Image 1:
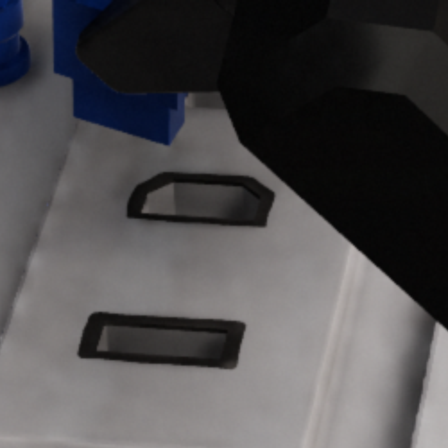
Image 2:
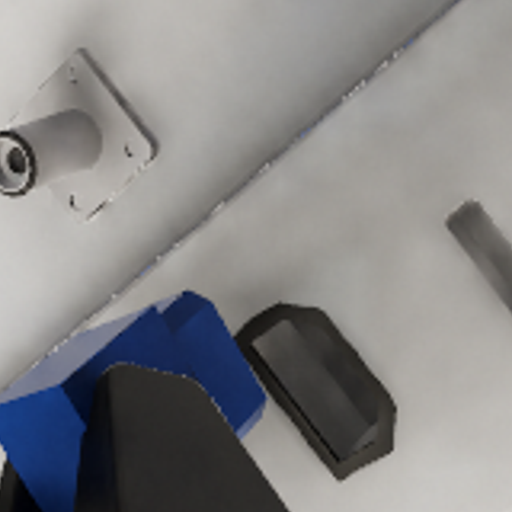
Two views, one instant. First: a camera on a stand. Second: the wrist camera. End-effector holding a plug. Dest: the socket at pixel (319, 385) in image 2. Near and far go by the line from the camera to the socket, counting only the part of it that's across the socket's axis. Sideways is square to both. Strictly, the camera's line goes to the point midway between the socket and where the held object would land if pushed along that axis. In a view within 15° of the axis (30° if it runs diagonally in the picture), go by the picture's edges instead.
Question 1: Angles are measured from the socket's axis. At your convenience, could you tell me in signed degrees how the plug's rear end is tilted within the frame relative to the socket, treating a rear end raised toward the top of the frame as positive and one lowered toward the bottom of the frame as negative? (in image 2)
-4°
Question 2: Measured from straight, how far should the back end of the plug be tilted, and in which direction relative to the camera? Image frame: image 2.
8°, toward the camera
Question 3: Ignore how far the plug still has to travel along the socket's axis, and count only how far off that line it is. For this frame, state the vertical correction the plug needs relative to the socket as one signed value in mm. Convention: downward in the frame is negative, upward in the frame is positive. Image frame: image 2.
-10.4 mm
